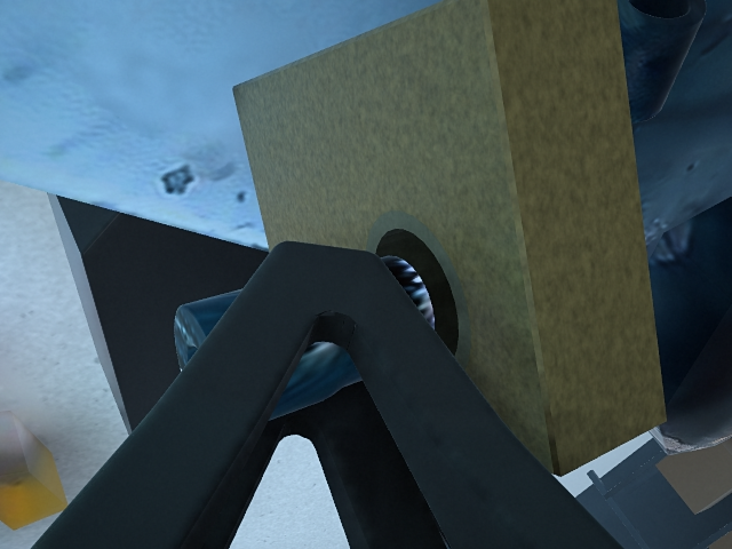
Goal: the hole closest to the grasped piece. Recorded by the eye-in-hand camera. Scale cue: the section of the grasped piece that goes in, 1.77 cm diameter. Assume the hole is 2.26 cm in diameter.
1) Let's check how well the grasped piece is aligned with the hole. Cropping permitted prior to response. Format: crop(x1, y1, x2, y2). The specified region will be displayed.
crop(340, 200, 580, 440)
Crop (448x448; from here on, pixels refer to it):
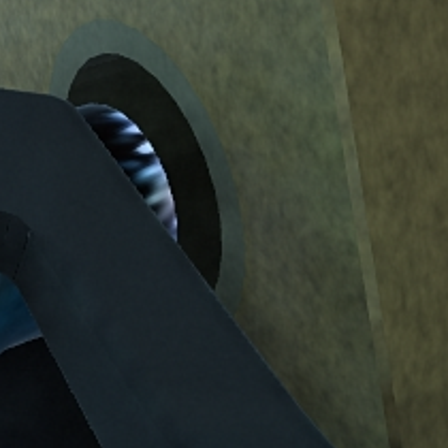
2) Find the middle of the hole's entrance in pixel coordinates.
(136, 187)
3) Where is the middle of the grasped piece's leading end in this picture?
(117, 200)
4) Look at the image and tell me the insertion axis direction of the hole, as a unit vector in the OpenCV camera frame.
[0.86, -0.27, 0.44]
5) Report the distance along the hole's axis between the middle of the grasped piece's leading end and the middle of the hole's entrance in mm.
2.0 mm
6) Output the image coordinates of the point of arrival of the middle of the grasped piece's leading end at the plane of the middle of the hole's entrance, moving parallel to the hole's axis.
(137, 193)
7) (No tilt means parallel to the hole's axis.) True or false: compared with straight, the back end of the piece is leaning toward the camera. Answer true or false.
true
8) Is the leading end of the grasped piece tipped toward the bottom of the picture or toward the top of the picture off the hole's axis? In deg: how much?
down, 1.4°
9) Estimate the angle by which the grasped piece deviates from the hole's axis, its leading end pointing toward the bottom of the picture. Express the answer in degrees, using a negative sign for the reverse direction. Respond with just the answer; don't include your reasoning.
1.4
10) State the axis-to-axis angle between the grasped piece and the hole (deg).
3.7°
